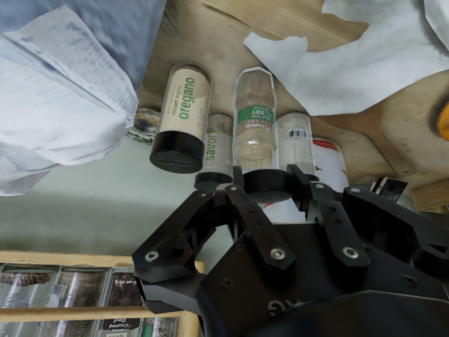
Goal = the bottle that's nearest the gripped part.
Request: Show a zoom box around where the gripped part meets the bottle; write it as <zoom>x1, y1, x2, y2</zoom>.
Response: <zoom>200, 100, 330, 230</zoom>
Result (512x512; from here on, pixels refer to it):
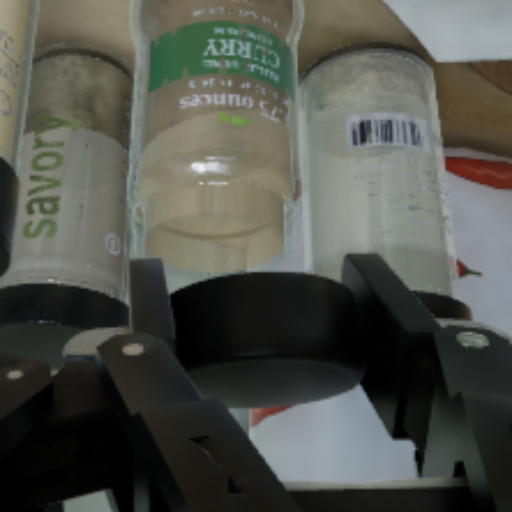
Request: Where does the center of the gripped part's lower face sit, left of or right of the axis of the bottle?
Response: right
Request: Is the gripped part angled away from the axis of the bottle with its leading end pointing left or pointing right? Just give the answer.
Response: left
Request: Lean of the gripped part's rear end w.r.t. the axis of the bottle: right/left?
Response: right
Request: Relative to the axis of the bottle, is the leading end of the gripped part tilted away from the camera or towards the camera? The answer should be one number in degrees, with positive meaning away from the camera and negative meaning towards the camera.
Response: -0.8
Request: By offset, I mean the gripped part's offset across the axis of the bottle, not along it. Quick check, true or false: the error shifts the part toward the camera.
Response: True
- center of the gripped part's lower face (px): (253, 308)
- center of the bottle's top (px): (213, 252)
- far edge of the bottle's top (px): (214, 283)
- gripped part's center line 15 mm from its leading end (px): (259, 378)
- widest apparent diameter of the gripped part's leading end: 199 px
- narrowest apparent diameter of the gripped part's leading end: 68 px
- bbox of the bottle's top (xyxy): [133, 215, 295, 283]
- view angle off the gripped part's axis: 69.9 degrees
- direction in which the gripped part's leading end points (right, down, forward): [0.00, -0.92, 0.40]
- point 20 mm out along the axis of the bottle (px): (212, 333)
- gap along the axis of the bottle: 18.5 mm
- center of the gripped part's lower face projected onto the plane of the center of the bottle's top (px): (252, 229)
